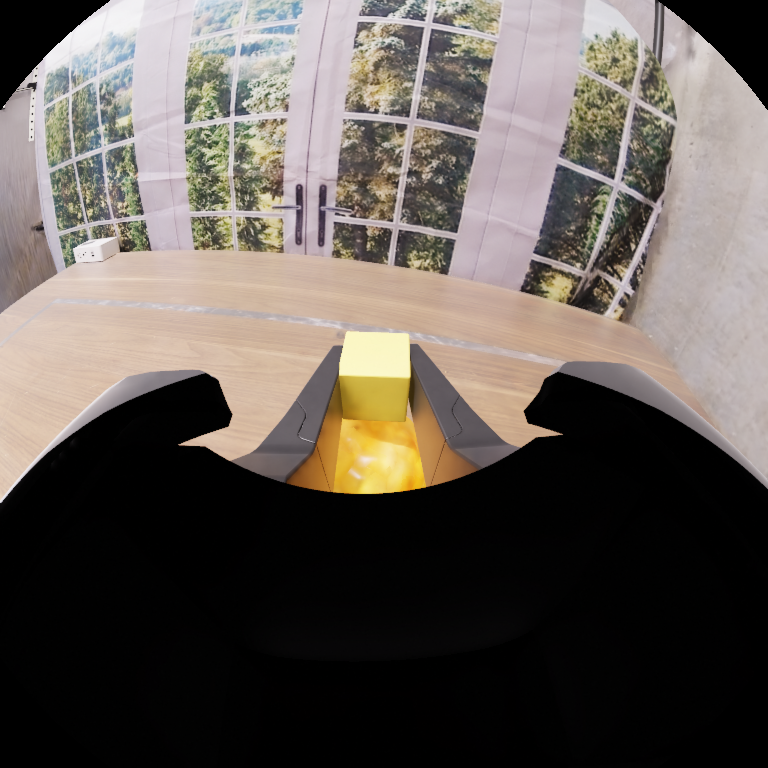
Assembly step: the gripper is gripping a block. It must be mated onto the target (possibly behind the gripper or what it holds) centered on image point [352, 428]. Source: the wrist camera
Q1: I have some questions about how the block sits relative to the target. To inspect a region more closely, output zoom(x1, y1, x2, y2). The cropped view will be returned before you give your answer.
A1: zoom(300, 320, 450, 470)
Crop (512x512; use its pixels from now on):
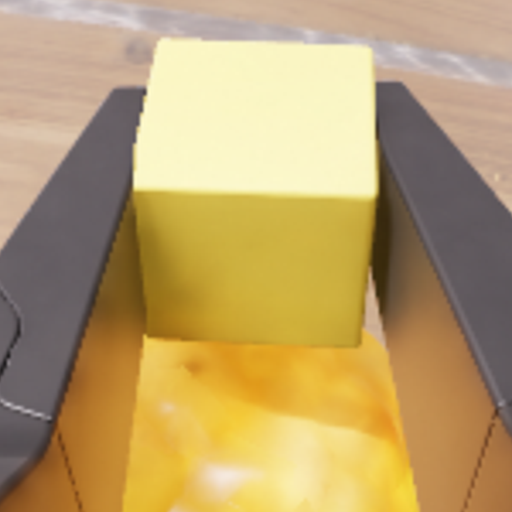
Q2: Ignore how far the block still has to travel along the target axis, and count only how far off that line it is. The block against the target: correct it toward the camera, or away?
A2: toward the camera
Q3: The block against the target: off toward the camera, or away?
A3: away
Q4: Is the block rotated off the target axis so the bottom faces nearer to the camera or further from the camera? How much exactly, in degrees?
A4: 6° further
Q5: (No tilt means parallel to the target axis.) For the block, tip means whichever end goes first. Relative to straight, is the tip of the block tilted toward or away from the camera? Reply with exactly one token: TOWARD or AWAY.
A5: AWAY
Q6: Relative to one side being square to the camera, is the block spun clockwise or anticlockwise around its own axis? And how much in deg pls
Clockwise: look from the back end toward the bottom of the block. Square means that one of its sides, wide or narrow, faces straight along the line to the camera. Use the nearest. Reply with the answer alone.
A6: 4° clockwise
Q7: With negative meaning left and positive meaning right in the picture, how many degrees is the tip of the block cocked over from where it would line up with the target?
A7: 6°
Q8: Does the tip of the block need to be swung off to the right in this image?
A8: No.
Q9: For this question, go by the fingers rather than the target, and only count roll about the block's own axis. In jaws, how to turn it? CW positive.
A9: -5°
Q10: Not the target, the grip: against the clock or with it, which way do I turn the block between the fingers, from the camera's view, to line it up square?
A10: against
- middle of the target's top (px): (179, 369)
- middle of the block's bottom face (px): (259, 266)
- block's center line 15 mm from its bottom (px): (258, 175)
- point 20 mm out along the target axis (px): (190, 247)
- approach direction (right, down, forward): [-0.12, 0.76, 0.64]
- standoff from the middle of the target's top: 11 mm
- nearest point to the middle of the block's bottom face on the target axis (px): (184, 308)
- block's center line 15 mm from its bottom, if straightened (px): (273, 168)
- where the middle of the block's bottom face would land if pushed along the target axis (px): (250, 327)
